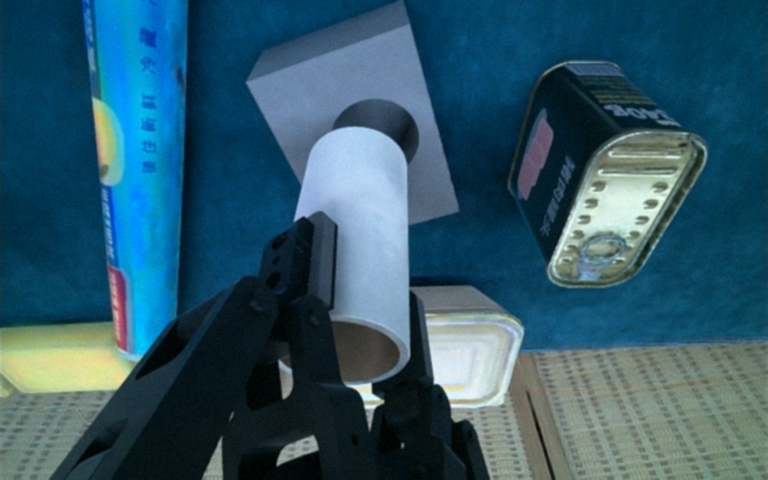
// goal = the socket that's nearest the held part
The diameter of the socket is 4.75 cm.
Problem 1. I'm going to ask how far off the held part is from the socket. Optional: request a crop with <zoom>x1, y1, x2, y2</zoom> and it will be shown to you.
<zoom>110, 0, 570, 460</zoom>
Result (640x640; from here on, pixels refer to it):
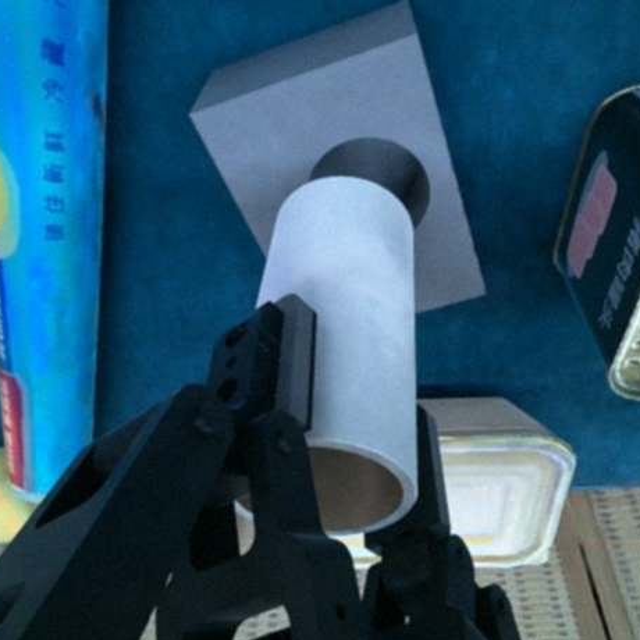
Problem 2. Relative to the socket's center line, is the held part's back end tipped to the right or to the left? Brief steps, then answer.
Leading end at x=344, y=235
50 mm back along its center line: x=332, y=344
If it were straight, that would be at x=342, y=330
The difference has a component of 10.3 px to the left
At about 3.57 px/mm, that's 10.3 / 3.57 = 2.9 mm
Its back end leans asin(2.9 / 50) = 3° that way, so its leading end points to the right
=> left
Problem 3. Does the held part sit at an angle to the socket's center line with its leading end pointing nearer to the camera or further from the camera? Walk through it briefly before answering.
If it were straight, the held part would be seen about 31° from end-on
It's seen about 38° from end-on
Its back end leans 38 - 31 = 7° further from the camera, so its leading end points nearer to the camera
=> nearer
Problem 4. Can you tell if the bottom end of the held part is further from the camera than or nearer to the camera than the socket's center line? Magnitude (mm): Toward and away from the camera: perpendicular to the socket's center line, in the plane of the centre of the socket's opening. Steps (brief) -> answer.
Leading end at x=344, y=235, socket at x=368, y=196
Gap along the axis ≈ 32.8 mm
Pushed straight in, it lands at x=345, y=189
Its miss has a component of 6.6 px nearer to the camera
Scale that way ≈ 2.38 px/mm
Offset = 6.6 / 2.38 = 2.8 mm
=> nearer, 2.8 mm
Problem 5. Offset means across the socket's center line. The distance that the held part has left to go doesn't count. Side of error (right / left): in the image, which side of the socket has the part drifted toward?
Left
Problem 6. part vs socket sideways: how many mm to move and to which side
8.8 mm, right
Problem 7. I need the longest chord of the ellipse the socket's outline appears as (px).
124 px
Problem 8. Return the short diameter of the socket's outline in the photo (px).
111 px
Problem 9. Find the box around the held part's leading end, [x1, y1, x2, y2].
[275, 176, 412, 285]
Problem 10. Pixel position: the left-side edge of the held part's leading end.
x=276, y=233
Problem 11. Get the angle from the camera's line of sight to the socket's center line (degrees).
28 degrees
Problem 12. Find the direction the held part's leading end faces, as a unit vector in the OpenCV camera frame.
[0.03, -0.73, 0.68]
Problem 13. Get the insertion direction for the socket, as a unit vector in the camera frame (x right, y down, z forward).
[-0.03, -0.65, 0.76]
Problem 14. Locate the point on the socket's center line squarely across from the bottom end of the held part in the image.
x=370, y=242
